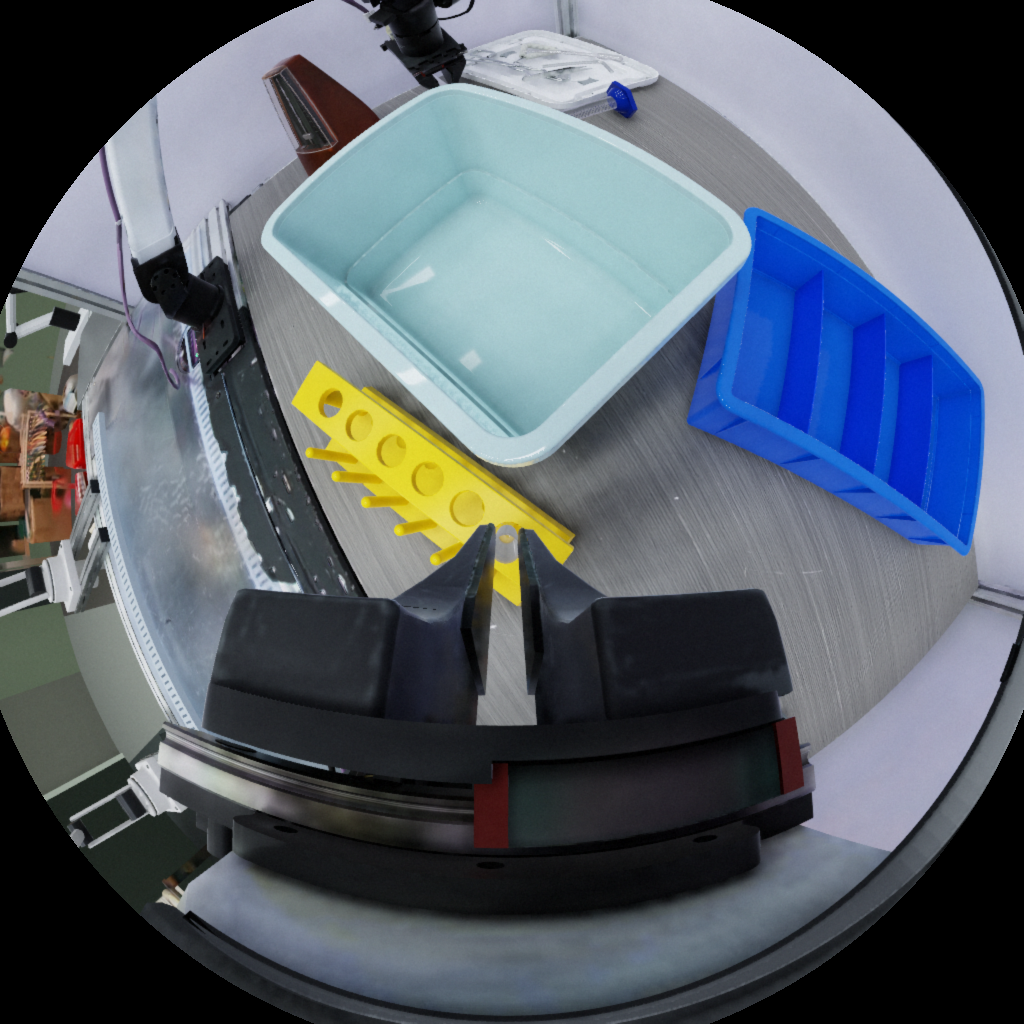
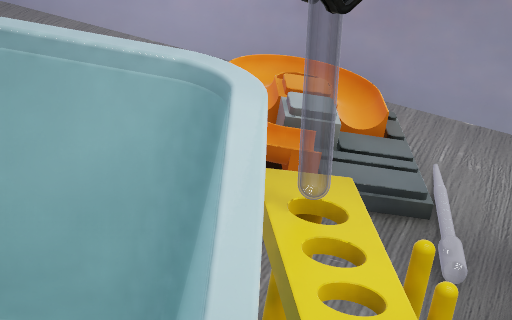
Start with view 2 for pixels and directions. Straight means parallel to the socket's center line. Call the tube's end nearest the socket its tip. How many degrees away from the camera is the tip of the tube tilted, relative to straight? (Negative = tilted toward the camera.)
-4°
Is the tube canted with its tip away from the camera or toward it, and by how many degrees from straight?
Tip toward the camera, 4°
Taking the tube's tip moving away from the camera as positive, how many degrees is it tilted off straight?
-4°
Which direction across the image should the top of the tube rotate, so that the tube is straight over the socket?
Right
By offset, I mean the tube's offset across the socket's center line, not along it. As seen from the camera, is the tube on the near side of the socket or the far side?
near
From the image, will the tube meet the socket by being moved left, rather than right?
No
